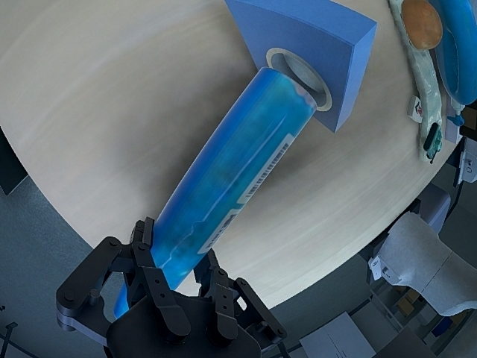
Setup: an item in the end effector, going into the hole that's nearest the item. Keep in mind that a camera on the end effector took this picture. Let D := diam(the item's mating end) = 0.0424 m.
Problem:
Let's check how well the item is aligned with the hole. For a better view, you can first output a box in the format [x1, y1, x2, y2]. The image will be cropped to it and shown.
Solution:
[130, 10, 400, 280]
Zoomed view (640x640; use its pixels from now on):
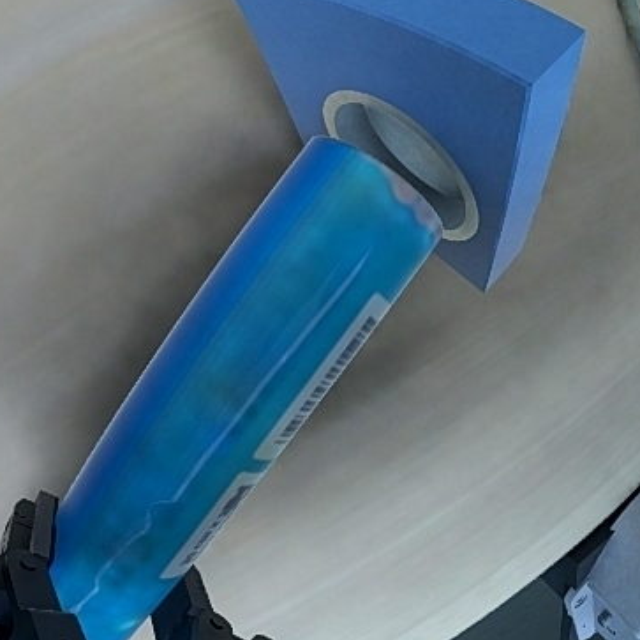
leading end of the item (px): (379, 184)
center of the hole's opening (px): (397, 168)
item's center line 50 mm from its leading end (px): (267, 334)
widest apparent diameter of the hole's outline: 170 px
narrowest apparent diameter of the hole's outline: 67 px
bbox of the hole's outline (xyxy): [334, 102, 465, 229]
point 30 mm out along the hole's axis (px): (323, 244)
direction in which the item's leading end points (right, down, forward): [0.58, -0.77, -0.27]
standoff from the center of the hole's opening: 7.6 mm
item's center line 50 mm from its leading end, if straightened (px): (247, 320)
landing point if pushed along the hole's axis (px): (397, 166)
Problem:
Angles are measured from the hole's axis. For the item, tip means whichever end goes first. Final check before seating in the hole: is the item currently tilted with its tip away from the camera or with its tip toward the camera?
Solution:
It is tilted with its tip 8° toward the camera.
